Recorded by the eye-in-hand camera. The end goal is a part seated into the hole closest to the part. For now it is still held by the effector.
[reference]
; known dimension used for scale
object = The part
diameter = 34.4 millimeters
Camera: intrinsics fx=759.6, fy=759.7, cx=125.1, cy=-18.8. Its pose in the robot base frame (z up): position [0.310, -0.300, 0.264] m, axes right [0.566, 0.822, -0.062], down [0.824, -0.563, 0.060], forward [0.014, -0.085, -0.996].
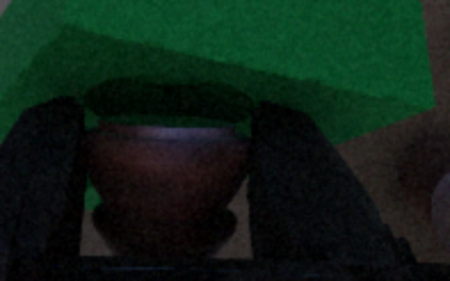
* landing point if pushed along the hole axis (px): (167, 92)
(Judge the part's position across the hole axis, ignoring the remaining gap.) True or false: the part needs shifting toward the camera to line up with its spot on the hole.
False
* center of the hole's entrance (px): (167, 105)
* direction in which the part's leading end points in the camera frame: [0.03, -0.99, 0.10]
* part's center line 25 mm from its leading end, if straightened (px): (161, 251)
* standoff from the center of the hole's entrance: 0.0059 m
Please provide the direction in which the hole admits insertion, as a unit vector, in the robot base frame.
[-0.68, 0.51, -0.52]
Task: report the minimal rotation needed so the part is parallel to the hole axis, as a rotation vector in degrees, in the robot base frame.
[-13, -18, 0]
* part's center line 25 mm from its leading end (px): (163, 249)
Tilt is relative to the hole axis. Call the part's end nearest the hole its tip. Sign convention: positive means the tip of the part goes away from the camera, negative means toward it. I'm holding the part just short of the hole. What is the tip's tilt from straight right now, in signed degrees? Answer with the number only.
-23
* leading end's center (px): (166, 120)
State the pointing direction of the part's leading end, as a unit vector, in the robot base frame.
[-0.80, 0.58, -0.16]
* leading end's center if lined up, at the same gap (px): (166, 133)
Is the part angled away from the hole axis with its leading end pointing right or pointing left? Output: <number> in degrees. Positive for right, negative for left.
-1
